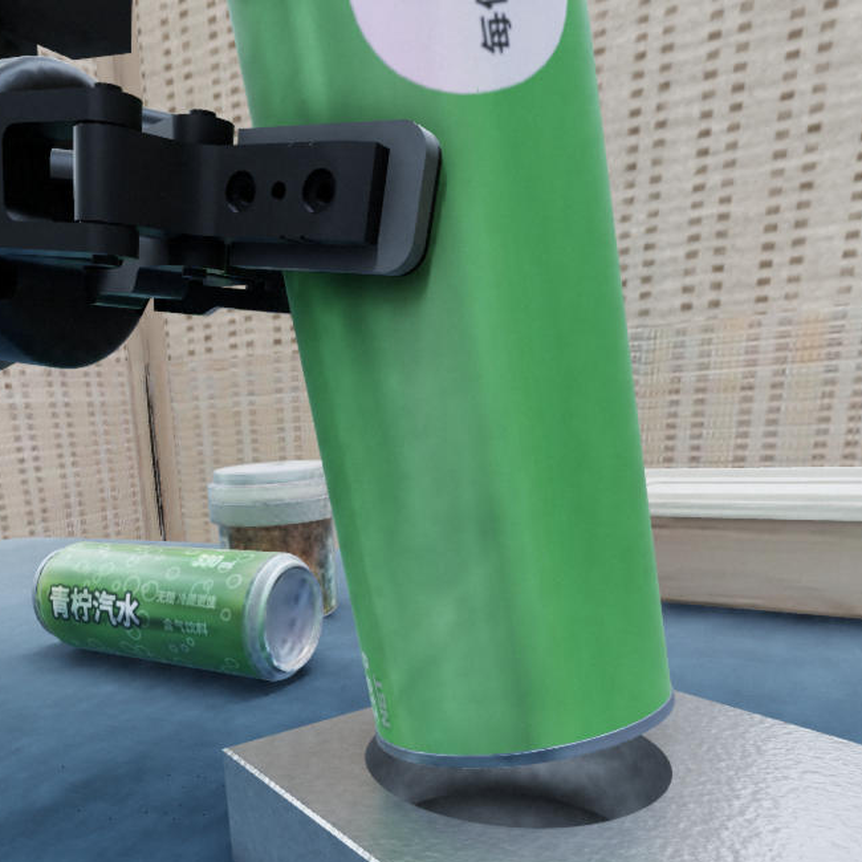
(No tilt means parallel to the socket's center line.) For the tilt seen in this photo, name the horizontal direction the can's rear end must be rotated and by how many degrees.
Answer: Right, 10.3°

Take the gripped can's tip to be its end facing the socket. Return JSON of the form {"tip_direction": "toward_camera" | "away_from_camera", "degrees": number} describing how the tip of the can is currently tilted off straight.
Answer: {"tip_direction": "toward_camera", "degrees": 3.6}

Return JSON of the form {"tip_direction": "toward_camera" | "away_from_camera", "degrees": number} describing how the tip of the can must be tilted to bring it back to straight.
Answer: {"tip_direction": "away_from_camera", "degrees": 3.6}

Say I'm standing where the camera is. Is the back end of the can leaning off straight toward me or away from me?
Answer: Away

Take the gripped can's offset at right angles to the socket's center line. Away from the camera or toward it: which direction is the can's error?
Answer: Away from the camera.

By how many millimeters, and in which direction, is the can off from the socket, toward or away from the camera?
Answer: 3.4 mm away from the camera

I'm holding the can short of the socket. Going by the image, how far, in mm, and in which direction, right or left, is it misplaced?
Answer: 1.2 mm, right

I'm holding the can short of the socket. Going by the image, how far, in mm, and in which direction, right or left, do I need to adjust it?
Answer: 1.2 mm, left
